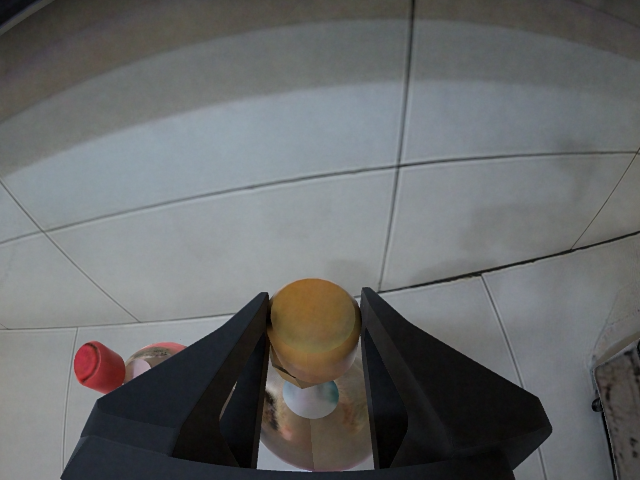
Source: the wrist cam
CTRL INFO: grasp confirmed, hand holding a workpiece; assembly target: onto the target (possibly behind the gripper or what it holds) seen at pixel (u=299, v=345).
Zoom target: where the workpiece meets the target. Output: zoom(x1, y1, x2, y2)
zoom(230, 230, 420, 420)
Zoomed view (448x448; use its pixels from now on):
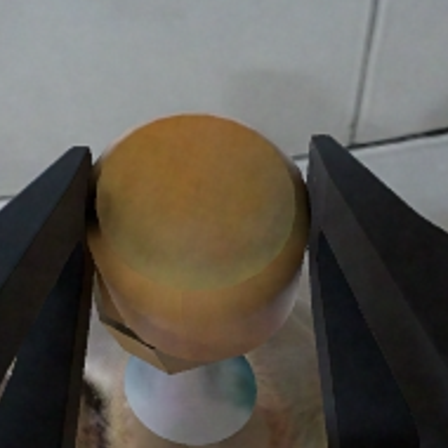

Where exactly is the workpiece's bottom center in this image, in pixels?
(203, 270)

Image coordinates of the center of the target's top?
(162, 273)

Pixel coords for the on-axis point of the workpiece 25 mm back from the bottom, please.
(206, 209)

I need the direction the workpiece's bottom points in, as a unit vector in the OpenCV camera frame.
[-0.03, 0.64, 0.77]

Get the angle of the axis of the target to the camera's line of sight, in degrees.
20°

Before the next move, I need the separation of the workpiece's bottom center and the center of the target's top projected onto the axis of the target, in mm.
3.4 mm

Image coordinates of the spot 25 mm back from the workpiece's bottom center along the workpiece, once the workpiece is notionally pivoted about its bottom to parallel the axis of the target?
(189, 217)

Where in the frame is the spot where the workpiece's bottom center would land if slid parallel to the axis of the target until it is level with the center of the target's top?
(204, 275)

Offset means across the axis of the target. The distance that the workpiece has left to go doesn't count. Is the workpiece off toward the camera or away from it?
toward

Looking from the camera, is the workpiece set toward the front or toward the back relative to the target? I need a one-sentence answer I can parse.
It is set toward the front.

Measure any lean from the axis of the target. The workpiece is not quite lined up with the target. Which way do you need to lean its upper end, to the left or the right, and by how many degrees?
To the left, 6°

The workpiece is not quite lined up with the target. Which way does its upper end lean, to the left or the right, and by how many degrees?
To the right, 6°

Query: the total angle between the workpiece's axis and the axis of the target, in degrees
6°
